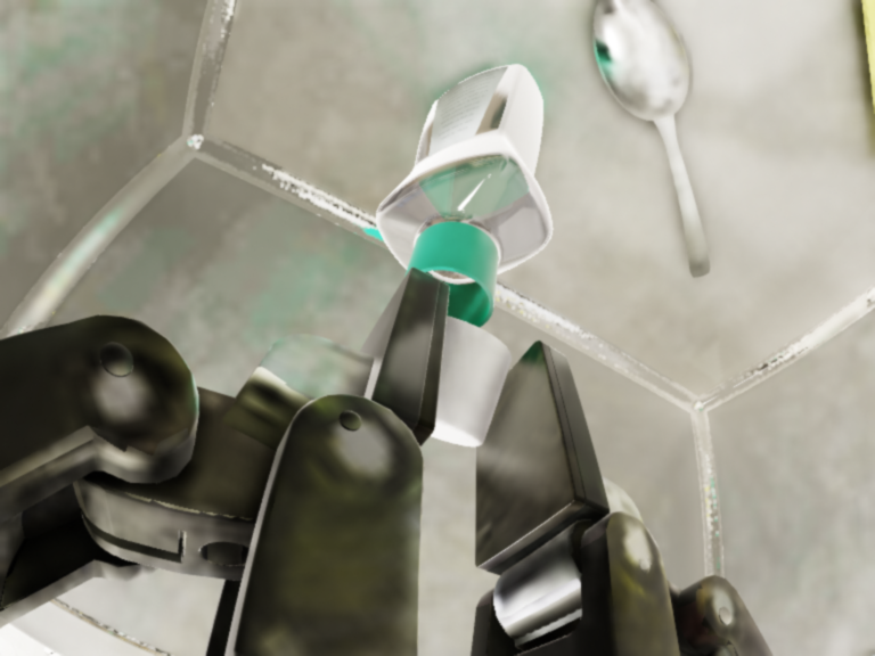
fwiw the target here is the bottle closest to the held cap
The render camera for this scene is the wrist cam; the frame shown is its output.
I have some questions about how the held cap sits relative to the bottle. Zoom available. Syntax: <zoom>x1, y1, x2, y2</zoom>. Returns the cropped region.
<zoom>360, 200, 610, 450</zoom>
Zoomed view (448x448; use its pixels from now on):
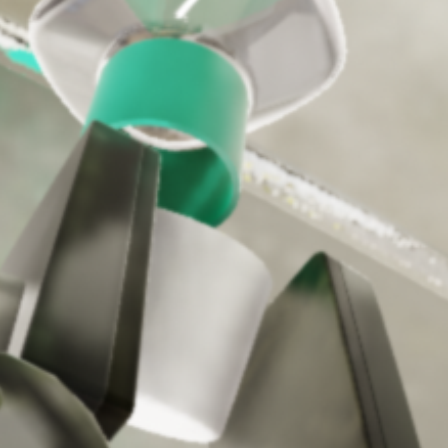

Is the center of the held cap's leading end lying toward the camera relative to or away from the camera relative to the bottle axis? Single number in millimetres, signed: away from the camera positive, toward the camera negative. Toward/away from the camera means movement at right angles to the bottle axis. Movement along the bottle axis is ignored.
0.4

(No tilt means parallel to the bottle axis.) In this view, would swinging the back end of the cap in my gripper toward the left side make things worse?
Yes

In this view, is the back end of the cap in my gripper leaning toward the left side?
Yes

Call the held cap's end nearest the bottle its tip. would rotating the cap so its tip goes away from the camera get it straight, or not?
yes

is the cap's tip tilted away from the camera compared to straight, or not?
no
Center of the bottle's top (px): (154, 183)
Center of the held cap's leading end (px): (171, 253)
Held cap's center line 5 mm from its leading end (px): (156, 294)
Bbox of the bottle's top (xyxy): [70, 120, 240, 239]
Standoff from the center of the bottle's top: 9.5 mm
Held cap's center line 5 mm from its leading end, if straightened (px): (164, 289)
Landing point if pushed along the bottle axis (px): (182, 191)
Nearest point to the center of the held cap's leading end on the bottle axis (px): (142, 245)
